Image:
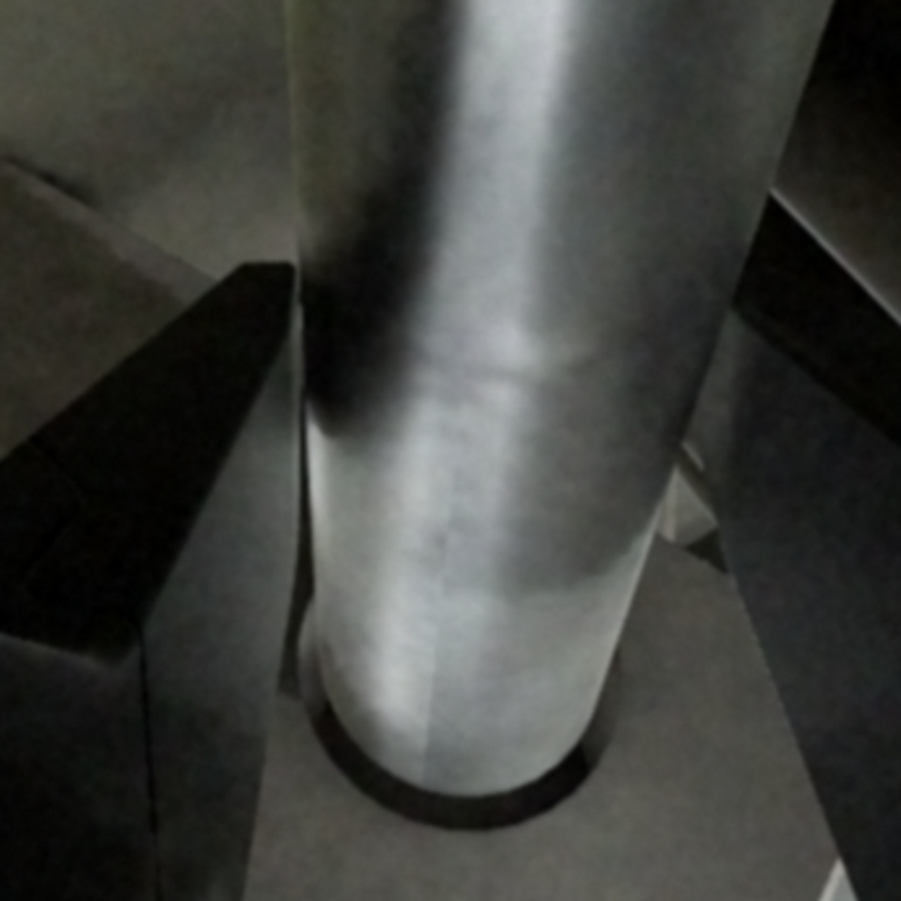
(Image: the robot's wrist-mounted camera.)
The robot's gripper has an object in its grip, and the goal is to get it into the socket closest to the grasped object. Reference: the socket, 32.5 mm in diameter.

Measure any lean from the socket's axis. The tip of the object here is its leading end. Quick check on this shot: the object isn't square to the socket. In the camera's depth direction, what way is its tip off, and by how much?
Away from the camera, 3°

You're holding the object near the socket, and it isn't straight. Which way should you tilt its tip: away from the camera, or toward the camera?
toward
